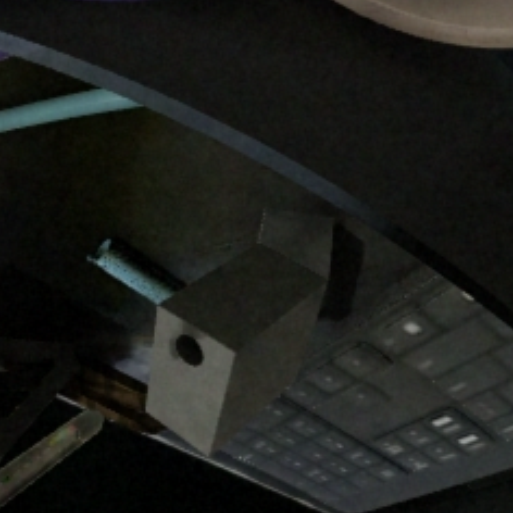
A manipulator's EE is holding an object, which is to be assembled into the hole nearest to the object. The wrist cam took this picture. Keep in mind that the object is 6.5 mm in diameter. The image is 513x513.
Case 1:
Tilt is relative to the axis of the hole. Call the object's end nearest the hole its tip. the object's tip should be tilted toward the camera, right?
yes
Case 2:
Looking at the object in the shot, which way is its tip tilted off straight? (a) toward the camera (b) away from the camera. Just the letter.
b
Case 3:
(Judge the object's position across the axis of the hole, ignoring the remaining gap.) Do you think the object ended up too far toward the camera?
No
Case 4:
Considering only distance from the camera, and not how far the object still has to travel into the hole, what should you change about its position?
Move it closer to the camera
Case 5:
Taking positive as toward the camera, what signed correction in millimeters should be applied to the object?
+5 mm
